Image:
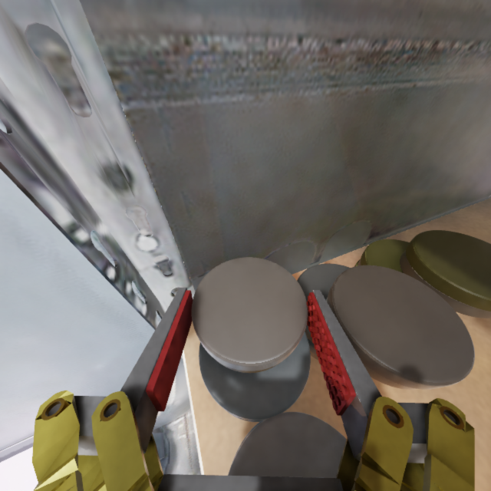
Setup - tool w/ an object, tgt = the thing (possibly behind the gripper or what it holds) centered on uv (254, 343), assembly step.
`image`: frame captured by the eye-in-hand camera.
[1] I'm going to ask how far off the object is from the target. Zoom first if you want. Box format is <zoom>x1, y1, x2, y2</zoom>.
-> <zoom>130, 240, 380, 490</zoom>
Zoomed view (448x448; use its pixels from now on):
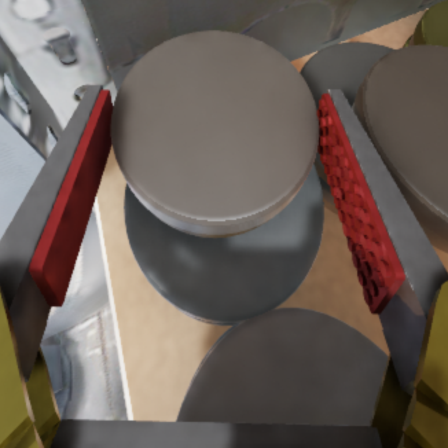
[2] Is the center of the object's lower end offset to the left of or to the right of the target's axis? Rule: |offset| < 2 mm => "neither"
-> Left
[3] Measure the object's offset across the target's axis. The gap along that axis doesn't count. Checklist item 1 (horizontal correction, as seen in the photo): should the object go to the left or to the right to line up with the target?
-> Right
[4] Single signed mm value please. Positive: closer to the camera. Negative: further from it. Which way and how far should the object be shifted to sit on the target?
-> 20
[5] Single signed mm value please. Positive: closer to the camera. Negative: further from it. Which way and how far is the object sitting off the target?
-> -20
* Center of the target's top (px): [223, 185]
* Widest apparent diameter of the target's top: 223 px
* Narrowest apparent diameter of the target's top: 199 px
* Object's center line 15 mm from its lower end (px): [214, 117]
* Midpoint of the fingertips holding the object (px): [214, 92]
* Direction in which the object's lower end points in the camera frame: [0.00, 0.71, 0.70]
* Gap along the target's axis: 2 mm
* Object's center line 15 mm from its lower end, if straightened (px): [213, 117]
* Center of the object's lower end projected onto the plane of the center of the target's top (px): [213, 136]
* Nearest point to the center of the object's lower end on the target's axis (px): [223, 183]
